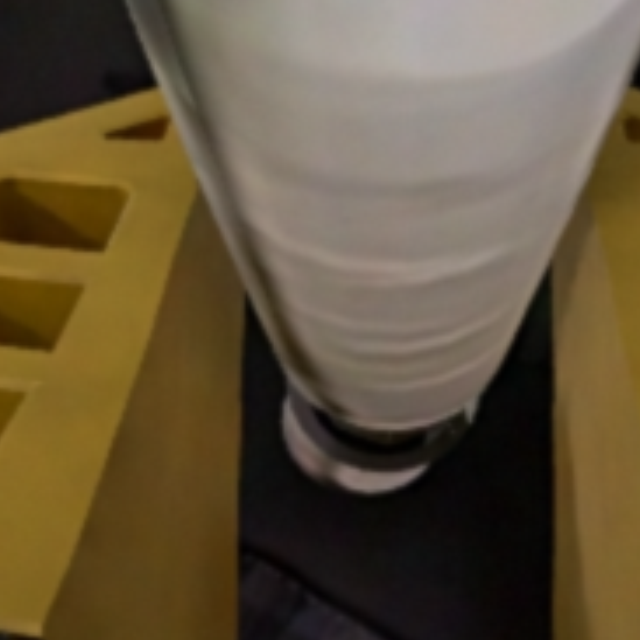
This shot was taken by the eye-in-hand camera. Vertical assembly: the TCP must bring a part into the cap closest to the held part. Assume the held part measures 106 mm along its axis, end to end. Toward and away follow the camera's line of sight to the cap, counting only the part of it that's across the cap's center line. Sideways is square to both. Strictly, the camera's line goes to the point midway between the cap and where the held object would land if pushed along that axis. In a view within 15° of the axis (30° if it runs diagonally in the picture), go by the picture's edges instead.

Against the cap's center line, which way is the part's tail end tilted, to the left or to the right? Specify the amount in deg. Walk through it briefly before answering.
Bottom at [386, 379]
50 mm back along its center line: [392, 224]
If it were straight, that would be at [469, 229]
The difference has a component of 70.1 px to the left
At about 11.97 px/mm, that's 70.1 / 11.97 = 5.9 mm
Its tail end leans asin(5.9 / 50) = 7° that way, so its bottom points to the right
Final answer: 7° left
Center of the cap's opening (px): [382, 384]
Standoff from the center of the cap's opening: 3.6 mm
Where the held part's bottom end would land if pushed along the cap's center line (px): [382, 386]
